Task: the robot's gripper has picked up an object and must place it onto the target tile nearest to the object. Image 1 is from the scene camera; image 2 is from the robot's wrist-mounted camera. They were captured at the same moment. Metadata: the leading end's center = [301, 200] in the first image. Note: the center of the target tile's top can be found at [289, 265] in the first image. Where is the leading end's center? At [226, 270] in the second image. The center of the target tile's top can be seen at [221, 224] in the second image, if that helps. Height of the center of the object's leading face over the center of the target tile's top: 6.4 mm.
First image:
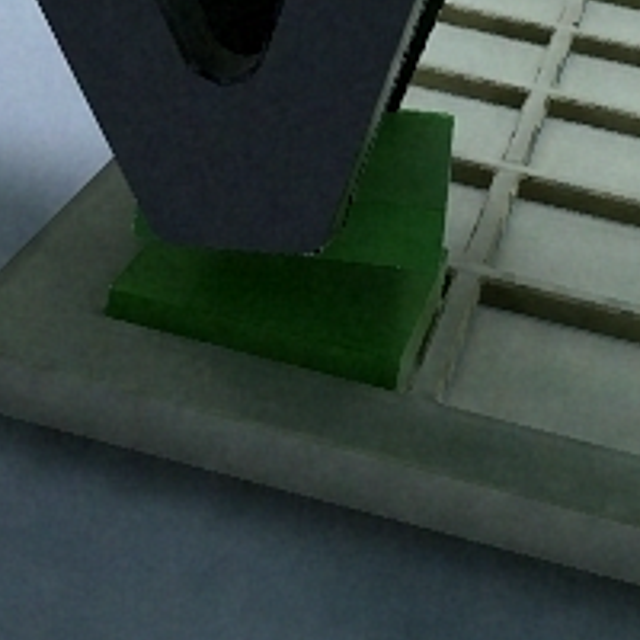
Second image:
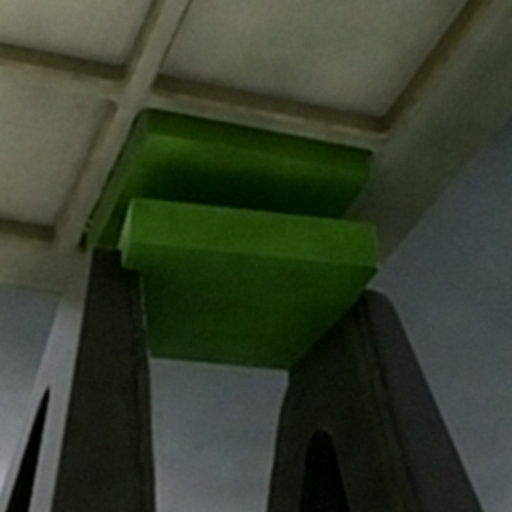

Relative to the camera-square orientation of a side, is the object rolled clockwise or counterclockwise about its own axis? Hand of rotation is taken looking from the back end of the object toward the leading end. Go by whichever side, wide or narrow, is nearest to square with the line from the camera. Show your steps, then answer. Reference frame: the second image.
Across its leading end, its midline runs from [113, 258] to [337, 282]
Square to the camera, that would run from [112, 272] to [343, 268]
So it's rolled about 14° clockwise
Final answer: Clockwise
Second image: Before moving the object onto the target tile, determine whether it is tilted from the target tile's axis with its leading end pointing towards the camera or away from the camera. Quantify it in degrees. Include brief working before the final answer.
Leading end at [226, 270]
10 mm back along its center line: [227, 352]
If it were straight, that would be at [231, 349]
The difference has a component of 3.4 px away from the camera
At about 4.85 px/mm, that's 3.4 / 4.85 = 0.7 mm
Its back end leans asin(0.7 / 10) = 4° that way, so its leading end points towards the camera
Final answer: Towards, 4 degrees
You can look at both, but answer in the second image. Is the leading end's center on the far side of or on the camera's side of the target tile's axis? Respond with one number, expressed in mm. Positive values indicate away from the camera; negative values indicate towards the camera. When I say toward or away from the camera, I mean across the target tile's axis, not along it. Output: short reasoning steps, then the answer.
The second image: leading end at [226, 270], target tile at [221, 224]
The first image: leading end at [301, 200], target tile at [289, 265]
Let g be the gap along the axis, d the offset away from the second image's camera, and s the offset to the right in the second image
s ≈ 0.2 mm
In the second image it looks 5.1 mm out along the axis: 0.8 g + 0.6 d = 5.1
In the first image it looks 0.1 mm across the axis (right is positive): -0.98 d + 0.22 s = 0.1
Solving: g = 6.4 mm, d = -0.1 mm
Final answer: -0.1
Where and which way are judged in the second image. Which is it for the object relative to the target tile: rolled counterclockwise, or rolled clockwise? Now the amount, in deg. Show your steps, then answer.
Across its leading end, its midline runs from [113, 258] to [337, 282]
Matched to the target tile, that would run from [116, 251] to [332, 289]
So it's rolled about 8° counterclockwise
Final answer: Counterclockwise, 8 degrees
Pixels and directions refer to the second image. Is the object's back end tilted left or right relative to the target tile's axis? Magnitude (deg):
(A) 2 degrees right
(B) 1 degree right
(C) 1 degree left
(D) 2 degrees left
D
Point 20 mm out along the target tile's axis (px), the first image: [325, 52]
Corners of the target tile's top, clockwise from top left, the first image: [194, 184], [452, 246], [401, 362], [105, 287]
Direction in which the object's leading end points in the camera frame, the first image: [-0.09, 0.97, 0.24]
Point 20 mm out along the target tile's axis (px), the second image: [231, 380]
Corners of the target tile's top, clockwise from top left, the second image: [147, 132], [375, 175], [281, 300], [83, 268]
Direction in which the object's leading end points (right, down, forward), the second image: [0.05, -0.86, 0.50]
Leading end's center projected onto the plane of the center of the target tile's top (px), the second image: [223, 224]
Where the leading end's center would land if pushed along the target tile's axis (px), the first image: [290, 267]
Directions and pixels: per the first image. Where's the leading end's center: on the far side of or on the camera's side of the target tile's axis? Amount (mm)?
Camera's side, 0.2 mm
